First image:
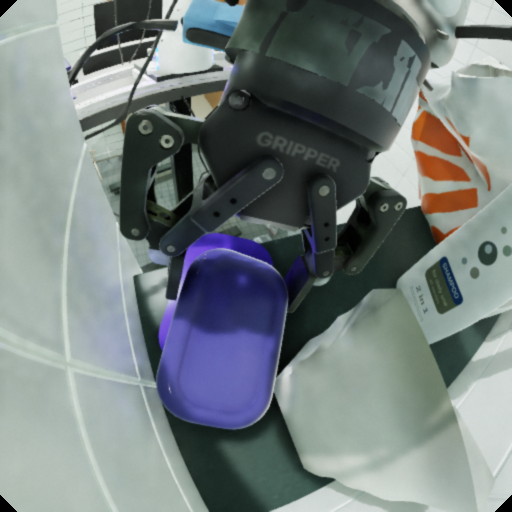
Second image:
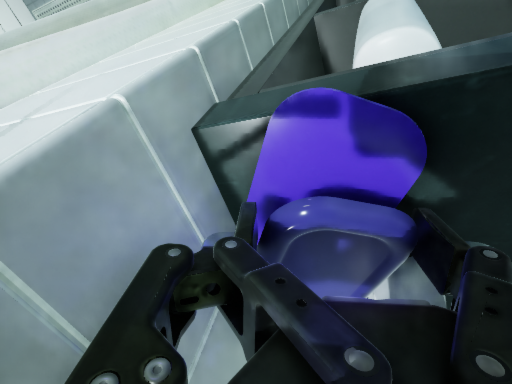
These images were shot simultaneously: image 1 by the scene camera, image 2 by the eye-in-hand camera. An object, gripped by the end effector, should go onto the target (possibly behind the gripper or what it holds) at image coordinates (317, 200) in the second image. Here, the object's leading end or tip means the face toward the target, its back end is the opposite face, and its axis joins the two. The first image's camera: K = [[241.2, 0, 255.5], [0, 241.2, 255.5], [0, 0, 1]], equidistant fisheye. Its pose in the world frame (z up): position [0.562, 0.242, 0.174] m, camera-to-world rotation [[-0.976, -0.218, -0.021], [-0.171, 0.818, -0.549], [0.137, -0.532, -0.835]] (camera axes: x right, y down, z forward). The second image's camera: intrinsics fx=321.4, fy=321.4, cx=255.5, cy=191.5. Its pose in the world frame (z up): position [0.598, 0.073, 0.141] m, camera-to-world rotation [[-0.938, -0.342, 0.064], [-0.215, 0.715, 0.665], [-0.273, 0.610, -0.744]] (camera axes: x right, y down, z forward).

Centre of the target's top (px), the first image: (219, 297)
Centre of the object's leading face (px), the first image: (227, 336)
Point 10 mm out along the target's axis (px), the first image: (219, 291)
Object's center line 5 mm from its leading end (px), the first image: (230, 335)
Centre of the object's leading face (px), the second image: (316, 270)
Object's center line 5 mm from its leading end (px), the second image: (316, 278)
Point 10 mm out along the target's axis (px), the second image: (315, 213)
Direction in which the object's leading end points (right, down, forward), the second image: [0.05, -0.72, 0.69]
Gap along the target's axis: 17.4 mm
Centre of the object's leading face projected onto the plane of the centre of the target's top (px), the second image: (320, 245)
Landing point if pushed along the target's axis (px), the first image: (227, 342)

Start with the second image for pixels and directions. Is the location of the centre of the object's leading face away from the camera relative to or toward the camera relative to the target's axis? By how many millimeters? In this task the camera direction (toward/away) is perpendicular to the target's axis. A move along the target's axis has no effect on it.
Away, 32.8 mm

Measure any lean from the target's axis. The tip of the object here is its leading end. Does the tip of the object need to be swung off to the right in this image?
Yes.

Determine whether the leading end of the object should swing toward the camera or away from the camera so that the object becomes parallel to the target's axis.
Away

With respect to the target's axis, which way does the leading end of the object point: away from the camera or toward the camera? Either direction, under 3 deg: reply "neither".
Toward
